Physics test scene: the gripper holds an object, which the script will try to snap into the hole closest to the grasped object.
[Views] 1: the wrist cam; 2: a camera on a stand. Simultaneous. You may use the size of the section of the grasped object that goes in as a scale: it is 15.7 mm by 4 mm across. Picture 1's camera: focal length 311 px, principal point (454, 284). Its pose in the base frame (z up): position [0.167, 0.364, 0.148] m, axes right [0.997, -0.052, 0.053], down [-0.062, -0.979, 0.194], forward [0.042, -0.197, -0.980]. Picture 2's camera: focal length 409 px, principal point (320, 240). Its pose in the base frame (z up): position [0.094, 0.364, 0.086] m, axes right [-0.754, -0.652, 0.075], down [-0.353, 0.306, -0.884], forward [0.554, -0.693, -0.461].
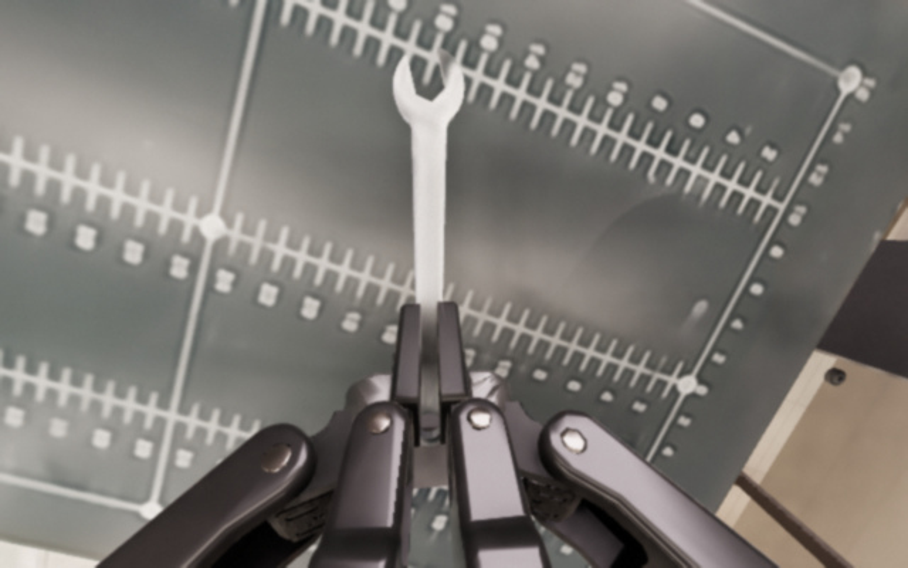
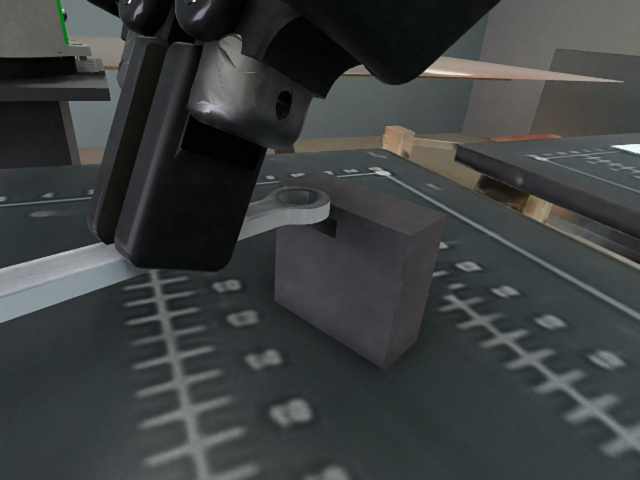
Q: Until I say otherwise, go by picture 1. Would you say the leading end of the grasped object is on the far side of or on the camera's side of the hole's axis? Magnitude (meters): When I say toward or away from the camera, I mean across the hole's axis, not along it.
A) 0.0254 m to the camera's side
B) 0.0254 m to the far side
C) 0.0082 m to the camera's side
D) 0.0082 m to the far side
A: C
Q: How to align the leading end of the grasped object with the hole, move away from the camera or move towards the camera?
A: away
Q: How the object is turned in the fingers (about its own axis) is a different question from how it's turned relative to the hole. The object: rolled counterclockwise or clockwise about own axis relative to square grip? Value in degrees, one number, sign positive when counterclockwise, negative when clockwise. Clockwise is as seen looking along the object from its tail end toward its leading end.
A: -0.9
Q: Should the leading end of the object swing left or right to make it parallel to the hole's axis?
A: right
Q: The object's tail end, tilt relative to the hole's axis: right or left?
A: right
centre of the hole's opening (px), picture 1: (439, 431)
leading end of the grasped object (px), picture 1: (428, 442)
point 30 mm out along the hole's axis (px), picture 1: (434, 361)
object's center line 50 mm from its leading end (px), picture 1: (428, 313)
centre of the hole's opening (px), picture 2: (313, 219)
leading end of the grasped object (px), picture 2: (321, 198)
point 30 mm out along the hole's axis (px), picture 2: (229, 254)
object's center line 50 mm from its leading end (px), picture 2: (138, 253)
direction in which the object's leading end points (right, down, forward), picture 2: [0.70, -0.28, 0.66]
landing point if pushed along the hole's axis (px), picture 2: (325, 196)
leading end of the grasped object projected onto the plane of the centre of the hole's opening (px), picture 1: (429, 446)
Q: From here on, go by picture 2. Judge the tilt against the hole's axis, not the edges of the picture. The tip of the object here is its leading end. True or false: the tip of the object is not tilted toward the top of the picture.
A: True
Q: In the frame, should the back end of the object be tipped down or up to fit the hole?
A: down
